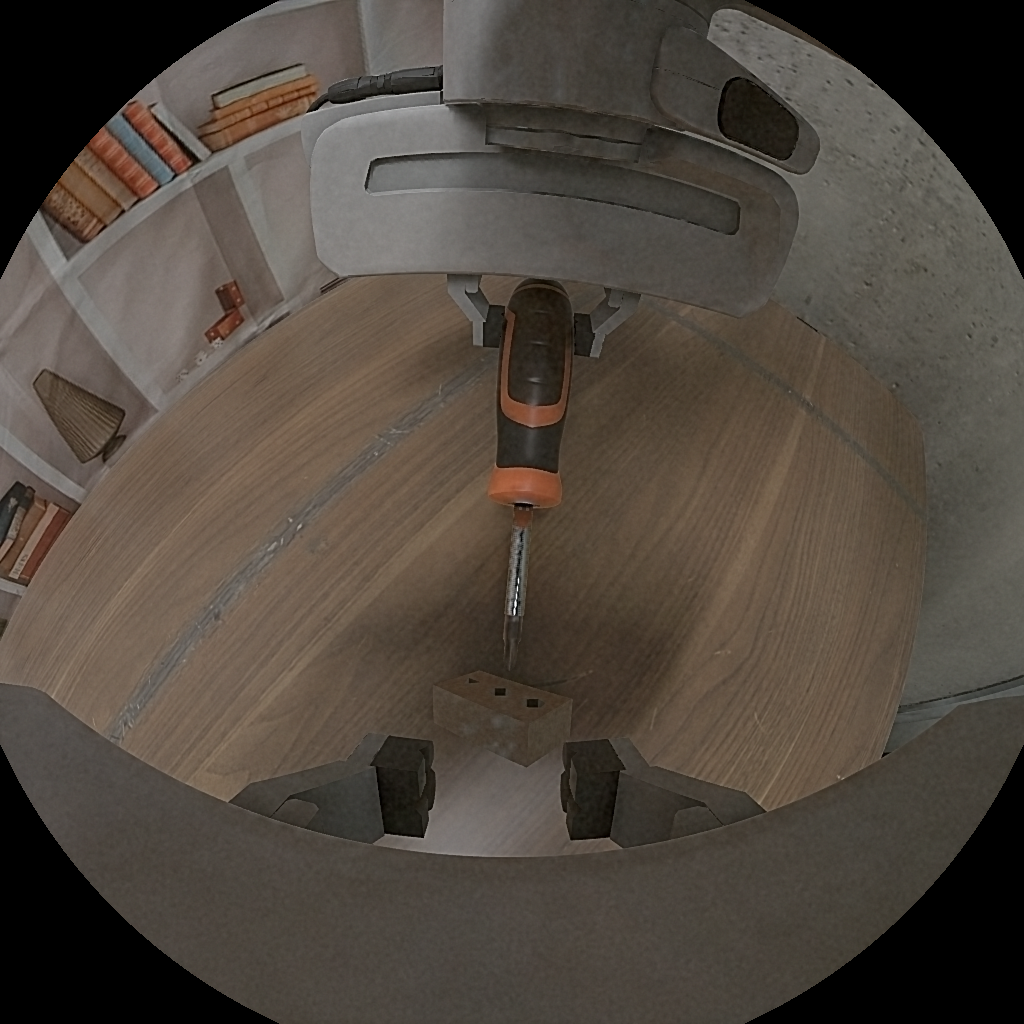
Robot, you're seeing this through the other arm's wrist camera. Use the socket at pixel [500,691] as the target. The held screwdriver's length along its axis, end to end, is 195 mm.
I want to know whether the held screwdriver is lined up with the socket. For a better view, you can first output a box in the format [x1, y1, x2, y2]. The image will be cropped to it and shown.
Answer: [450, 590, 600, 740]
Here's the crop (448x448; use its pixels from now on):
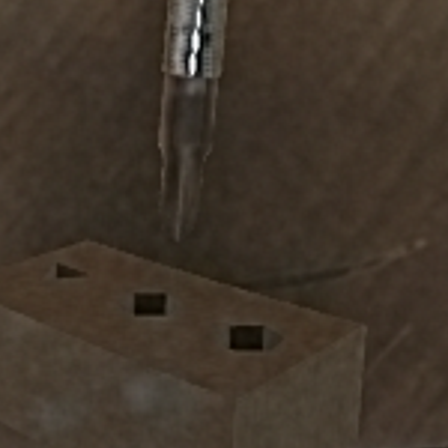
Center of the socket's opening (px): [150, 304]
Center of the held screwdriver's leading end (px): [176, 238]
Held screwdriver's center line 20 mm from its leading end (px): [188, 104]
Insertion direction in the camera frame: [-0.02, 1.00, -0.06]
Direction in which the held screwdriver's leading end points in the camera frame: [-0.09, 0.98, -0.16]
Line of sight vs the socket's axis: 67°
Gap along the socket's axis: 8.1 mm
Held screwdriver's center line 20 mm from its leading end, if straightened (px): [179, 106]
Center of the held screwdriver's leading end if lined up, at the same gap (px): [151, 252]
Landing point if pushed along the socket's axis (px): [175, 290]
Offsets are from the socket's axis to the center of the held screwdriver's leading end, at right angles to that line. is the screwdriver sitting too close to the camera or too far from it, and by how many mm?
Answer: too far from the camera, 5.7 mm
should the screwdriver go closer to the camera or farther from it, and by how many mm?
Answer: closer to the camera, 5.7 mm
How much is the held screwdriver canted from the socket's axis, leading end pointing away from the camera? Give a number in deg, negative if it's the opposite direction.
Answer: -5
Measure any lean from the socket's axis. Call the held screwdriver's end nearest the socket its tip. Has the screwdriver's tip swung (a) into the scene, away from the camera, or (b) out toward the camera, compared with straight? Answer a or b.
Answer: b
